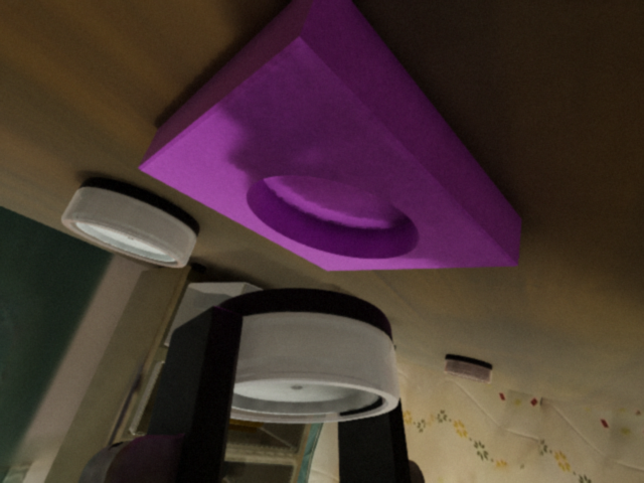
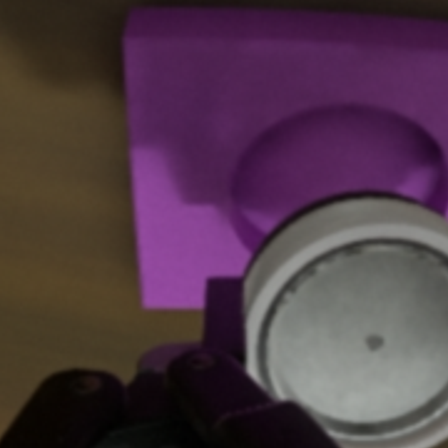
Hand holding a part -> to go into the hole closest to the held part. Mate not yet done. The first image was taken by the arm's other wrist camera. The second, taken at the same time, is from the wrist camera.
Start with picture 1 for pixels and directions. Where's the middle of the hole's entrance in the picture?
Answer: (330, 225)
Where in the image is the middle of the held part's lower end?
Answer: (298, 329)
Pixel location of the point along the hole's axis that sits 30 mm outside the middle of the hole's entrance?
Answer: (306, 307)
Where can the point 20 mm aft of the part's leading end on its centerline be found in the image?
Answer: (296, 395)
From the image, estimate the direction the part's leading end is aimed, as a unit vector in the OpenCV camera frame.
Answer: [0.00, -0.81, 0.58]
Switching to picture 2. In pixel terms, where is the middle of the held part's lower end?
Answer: (360, 306)
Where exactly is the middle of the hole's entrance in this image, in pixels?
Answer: (340, 200)
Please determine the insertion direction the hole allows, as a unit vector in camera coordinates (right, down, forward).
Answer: [-0.03, -0.76, 0.65]
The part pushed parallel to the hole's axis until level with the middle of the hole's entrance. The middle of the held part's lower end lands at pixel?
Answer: (343, 207)
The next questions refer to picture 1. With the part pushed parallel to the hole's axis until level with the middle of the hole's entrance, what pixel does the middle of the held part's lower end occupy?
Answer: (327, 227)
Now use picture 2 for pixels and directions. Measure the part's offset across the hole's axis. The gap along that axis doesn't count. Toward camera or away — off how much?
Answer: 3 mm away from the camera.
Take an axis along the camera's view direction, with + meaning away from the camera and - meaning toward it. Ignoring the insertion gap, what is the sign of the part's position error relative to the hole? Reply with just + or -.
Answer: +
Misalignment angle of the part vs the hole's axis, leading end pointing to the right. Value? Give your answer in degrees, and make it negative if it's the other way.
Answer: -5
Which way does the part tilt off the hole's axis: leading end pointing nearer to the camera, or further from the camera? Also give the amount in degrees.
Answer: further, 21 degrees
